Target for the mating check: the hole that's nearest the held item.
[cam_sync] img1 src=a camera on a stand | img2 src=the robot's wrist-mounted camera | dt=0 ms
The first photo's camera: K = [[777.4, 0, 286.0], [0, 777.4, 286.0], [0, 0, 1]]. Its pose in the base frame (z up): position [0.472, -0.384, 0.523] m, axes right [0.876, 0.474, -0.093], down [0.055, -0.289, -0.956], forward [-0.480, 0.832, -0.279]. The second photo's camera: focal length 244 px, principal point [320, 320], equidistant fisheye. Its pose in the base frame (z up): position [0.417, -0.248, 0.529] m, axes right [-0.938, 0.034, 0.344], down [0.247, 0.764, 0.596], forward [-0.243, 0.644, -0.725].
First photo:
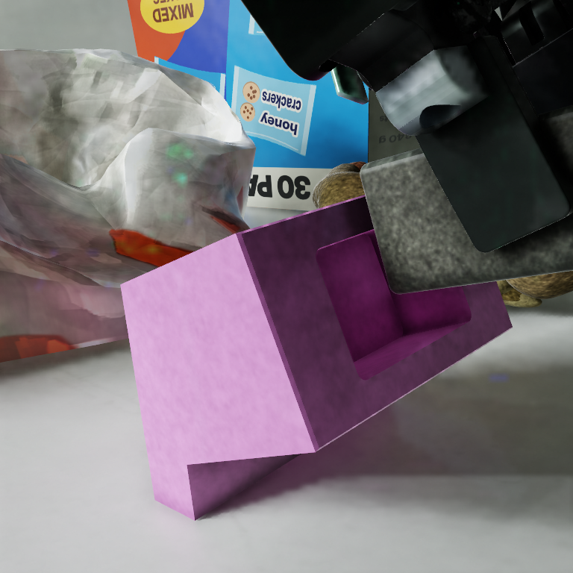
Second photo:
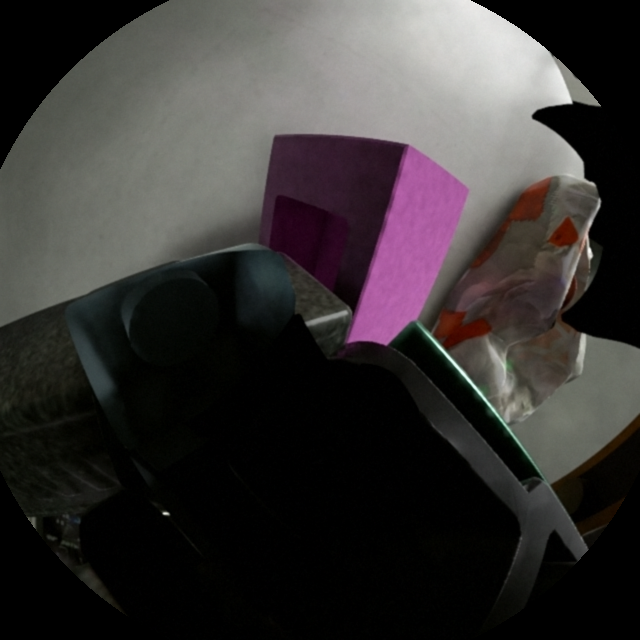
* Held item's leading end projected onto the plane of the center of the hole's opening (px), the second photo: [318, 344]
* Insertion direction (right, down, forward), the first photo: [-0.65, 0.22, 0.72]
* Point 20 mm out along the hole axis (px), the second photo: [233, 298]
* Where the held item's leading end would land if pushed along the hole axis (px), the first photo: [407, 218]
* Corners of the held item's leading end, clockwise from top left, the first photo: [353, 167], [454, 140], [480, 248], [387, 296]
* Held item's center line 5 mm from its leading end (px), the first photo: [440, 208]
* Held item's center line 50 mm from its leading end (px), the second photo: [131, 406]
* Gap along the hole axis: 5.5 mm
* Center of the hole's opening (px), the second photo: [293, 284]

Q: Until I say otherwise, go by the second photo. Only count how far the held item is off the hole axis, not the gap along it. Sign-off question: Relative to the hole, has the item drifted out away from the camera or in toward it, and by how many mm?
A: In toward the camera, 3.0 mm

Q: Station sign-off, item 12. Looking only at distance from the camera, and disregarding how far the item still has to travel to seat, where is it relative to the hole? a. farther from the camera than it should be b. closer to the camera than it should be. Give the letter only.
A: b

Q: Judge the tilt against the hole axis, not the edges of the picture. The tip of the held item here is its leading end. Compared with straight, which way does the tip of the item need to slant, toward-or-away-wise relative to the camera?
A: Away from the camera

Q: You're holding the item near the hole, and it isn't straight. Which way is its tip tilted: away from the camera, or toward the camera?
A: toward
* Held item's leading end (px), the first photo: [423, 212]
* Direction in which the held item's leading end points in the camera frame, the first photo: [-0.73, 0.12, 0.67]
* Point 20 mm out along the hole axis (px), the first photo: [466, 269]
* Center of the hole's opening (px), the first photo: [400, 287]
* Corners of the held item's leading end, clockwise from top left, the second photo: [284, 249], [359, 309], [321, 432], [277, 369]
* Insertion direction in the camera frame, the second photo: [0.74, -0.26, 0.62]

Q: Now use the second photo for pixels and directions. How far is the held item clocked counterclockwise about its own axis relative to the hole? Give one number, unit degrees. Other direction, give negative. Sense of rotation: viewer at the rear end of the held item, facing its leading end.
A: 1

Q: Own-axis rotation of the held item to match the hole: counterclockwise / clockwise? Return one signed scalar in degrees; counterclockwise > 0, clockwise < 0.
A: -1
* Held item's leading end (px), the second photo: [303, 350]

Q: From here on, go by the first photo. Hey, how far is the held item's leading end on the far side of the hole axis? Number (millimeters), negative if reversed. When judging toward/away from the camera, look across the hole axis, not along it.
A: 11.7

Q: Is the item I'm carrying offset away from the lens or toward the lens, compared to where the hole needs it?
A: It's offset away from the lens.

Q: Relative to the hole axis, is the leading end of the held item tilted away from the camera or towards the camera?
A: Towards
